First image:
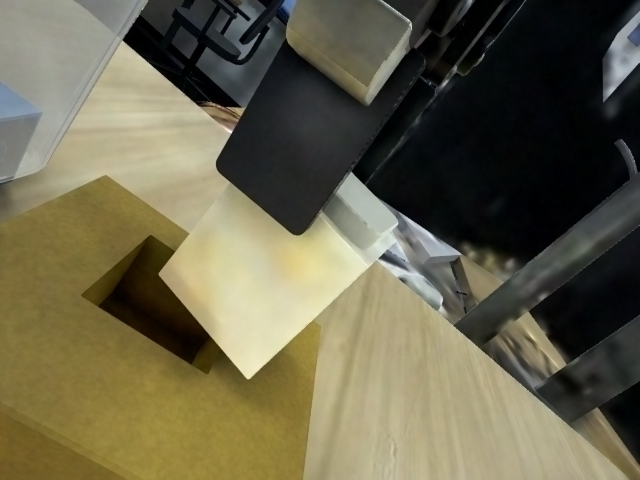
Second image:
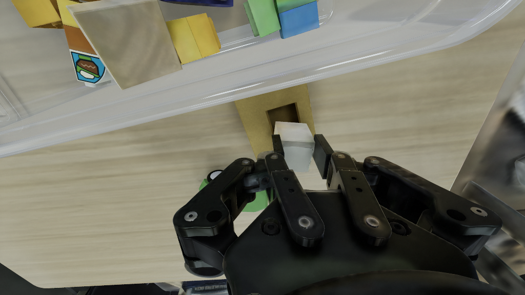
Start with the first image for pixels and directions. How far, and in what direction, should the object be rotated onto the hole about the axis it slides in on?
21.6 degrees counterclockwise
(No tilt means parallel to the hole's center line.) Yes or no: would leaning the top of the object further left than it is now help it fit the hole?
yes
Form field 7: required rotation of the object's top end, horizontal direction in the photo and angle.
Left, 2.0°
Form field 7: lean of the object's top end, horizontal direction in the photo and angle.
Right, 2.0°
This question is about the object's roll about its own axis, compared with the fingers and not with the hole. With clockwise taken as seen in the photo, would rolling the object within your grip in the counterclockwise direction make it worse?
No
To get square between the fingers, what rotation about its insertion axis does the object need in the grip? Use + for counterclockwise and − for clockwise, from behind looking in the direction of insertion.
6.2°
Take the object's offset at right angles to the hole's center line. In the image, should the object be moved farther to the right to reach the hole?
No
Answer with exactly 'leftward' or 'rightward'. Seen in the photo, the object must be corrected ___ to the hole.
leftward
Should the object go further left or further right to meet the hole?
left
